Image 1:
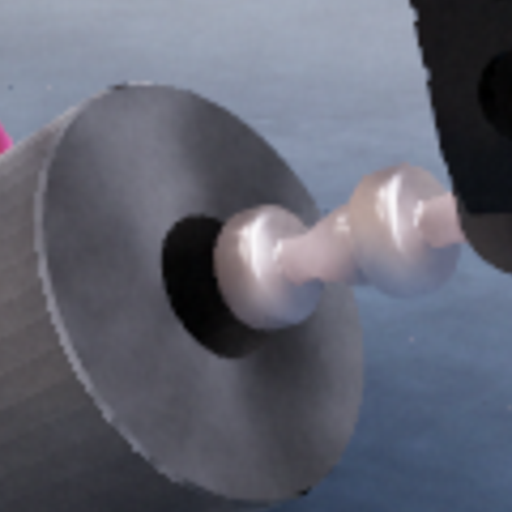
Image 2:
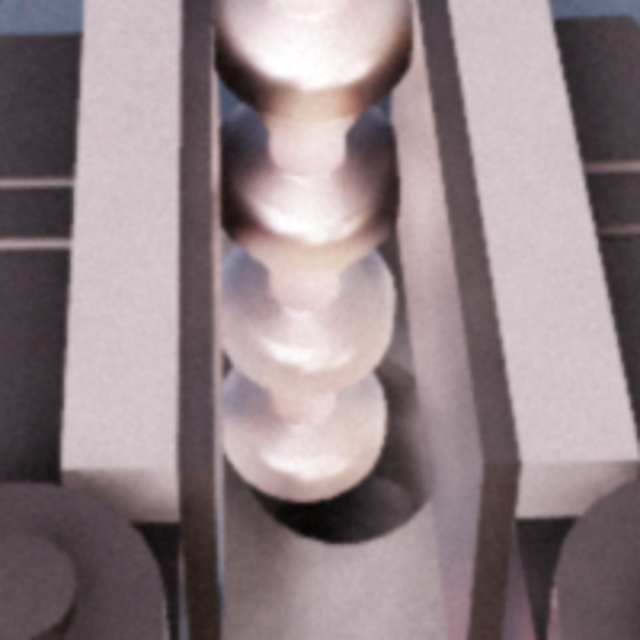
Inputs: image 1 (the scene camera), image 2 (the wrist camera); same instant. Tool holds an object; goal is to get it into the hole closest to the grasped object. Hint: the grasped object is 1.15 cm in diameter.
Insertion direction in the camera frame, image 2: [0.14, 0.47, 0.87]
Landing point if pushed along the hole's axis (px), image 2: [303, 440]
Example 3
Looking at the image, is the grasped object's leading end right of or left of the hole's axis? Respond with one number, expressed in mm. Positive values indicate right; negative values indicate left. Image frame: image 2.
-2.6
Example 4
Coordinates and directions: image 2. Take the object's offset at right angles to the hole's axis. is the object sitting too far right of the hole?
no
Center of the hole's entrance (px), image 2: [340, 443]
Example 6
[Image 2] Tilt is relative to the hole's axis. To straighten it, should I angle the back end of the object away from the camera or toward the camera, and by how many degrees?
Toward the camera, 8 degrees
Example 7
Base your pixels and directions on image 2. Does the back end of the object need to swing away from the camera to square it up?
No
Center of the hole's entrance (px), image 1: [218, 286]
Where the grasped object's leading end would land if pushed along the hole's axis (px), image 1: [235, 280]
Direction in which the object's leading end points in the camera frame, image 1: [-0.75, 0.18, 0.64]
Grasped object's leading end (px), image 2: [301, 430]
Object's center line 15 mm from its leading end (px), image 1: [377, 238]
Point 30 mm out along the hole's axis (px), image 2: [326, 292]
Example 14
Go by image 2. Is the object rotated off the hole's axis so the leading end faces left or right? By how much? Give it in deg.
4° left
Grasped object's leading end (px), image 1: [252, 272]
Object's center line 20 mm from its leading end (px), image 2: [304, 290]
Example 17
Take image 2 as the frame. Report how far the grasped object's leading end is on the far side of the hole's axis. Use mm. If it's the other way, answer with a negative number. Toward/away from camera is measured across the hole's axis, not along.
0.5
